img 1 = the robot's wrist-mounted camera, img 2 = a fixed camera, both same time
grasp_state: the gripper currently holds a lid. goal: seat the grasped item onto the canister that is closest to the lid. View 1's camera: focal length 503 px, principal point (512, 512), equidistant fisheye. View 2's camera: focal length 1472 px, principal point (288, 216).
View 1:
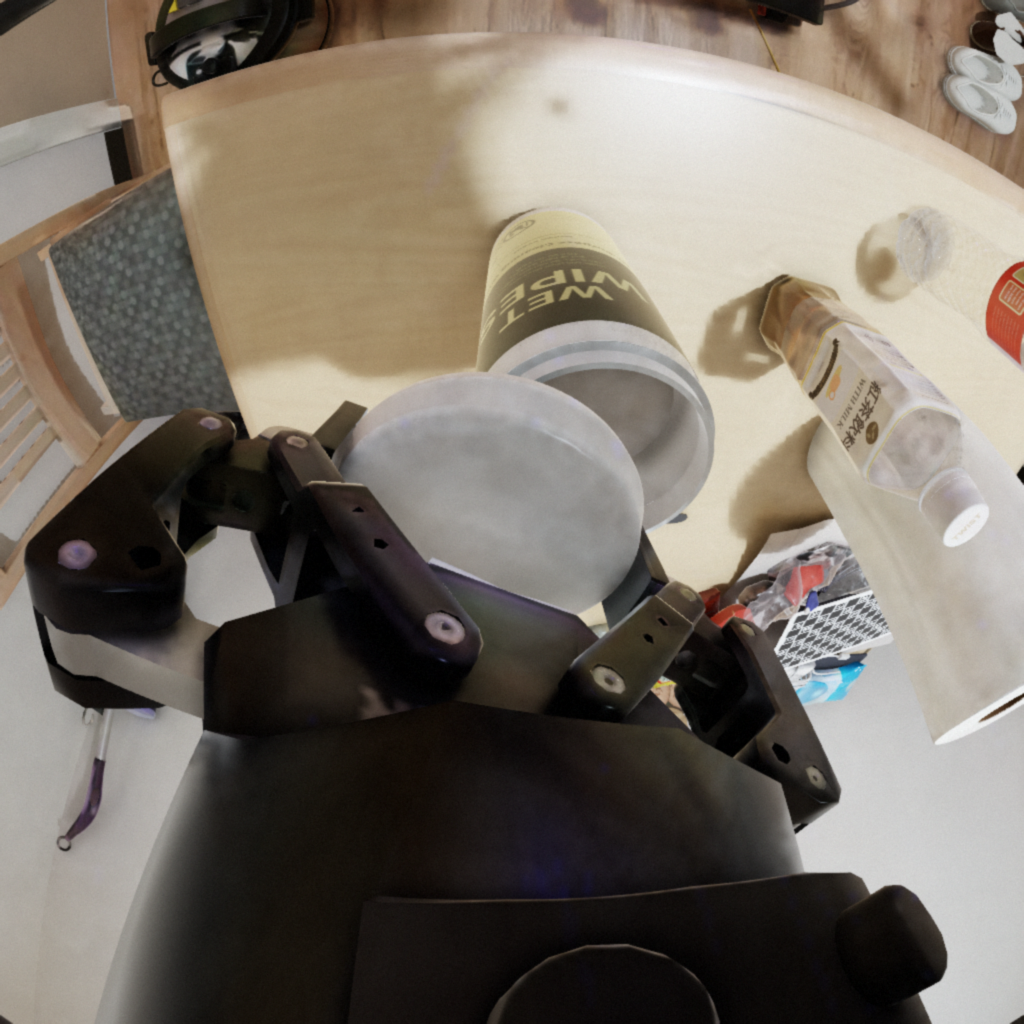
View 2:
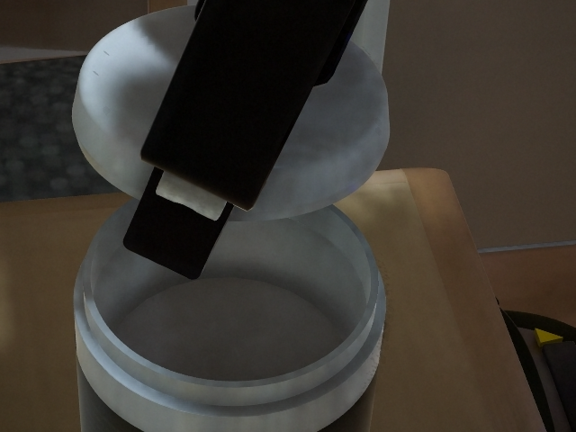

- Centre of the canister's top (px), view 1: (598, 469)
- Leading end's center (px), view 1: (488, 505)
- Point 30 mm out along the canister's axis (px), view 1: (609, 541)
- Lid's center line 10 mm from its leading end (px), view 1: (483, 530)
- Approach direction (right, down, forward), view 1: [0.01, -0.72, 0.69]
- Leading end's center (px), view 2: (231, 125)
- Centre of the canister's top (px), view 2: (231, 271)
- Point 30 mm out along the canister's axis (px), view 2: (233, 186)
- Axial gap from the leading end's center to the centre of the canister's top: 21.2 mm
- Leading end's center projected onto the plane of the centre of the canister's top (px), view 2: (229, 184)
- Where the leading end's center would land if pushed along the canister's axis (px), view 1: (491, 456)

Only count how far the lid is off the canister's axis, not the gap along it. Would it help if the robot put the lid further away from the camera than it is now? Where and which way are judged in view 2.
No

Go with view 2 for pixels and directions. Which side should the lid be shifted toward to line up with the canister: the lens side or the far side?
the lens side

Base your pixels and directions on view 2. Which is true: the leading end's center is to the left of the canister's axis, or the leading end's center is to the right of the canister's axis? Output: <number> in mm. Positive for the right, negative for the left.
-1.0

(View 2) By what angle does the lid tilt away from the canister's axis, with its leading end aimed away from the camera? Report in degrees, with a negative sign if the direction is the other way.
-6

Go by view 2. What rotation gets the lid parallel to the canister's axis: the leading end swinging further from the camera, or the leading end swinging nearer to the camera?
Further

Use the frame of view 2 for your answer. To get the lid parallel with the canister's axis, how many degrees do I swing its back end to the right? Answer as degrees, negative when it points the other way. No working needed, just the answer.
-2

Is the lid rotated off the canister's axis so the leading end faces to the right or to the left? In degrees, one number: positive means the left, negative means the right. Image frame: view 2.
2
